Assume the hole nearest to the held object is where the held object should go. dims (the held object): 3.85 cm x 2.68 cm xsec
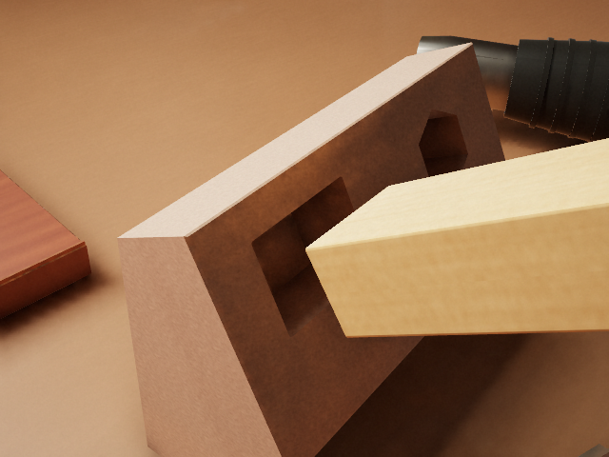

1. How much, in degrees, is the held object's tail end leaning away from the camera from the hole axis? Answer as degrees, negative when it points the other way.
-4
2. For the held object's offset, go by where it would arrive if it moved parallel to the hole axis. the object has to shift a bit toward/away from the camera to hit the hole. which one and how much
away, 5.4 mm
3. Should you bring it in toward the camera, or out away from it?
Out away from it
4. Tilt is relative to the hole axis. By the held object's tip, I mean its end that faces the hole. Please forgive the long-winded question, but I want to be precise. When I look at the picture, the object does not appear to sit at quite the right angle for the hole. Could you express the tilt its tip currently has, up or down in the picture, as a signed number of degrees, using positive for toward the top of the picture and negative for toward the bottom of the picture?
-6°
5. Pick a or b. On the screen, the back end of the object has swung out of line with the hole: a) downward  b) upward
b
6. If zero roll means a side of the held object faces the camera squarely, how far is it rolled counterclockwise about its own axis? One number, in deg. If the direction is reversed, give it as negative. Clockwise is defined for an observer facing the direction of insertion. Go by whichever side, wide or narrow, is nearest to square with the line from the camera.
24
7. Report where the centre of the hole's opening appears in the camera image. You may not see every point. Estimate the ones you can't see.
[316, 254]
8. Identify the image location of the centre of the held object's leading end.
[367, 258]
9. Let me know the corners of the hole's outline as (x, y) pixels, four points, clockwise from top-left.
[250, 242], [341, 175], [373, 263], [290, 338]
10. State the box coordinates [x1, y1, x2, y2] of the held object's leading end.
[303, 185, 423, 338]
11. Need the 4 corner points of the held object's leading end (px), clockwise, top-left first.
[303, 248], [388, 185], [423, 267], [345, 338]
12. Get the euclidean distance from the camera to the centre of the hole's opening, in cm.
23.4 cm
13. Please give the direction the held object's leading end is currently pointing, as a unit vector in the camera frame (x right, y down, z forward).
[-0.66, 0.12, 0.74]
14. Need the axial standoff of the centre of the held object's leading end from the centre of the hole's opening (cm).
2.42 cm
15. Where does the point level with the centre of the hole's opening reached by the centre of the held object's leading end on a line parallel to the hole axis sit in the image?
[304, 258]
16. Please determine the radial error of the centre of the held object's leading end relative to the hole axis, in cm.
0.55 cm
